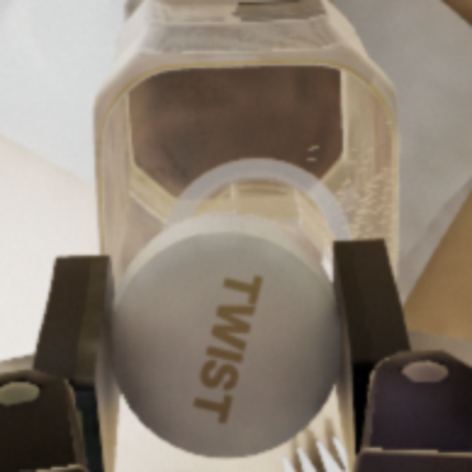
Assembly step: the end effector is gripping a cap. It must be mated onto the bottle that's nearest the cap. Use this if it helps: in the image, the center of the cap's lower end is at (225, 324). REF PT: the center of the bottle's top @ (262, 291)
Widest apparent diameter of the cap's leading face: 227 px
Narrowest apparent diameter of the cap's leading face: 221 px
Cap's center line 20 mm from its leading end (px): (225, 343)
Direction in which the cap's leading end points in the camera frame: [-0.09, -0.11, 0.99]
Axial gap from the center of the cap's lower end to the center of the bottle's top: 20.9 mm
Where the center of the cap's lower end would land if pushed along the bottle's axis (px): (223, 277)
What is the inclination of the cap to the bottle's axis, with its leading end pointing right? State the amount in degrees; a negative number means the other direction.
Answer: 0
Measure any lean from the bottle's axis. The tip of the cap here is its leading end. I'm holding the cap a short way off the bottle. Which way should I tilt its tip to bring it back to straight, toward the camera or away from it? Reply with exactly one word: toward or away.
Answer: toward
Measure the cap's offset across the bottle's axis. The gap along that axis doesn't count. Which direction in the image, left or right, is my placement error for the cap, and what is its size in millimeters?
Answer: Left, 5.9 mm
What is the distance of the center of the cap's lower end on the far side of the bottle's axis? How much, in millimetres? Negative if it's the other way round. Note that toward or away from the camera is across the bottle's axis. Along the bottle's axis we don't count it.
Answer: -2.9
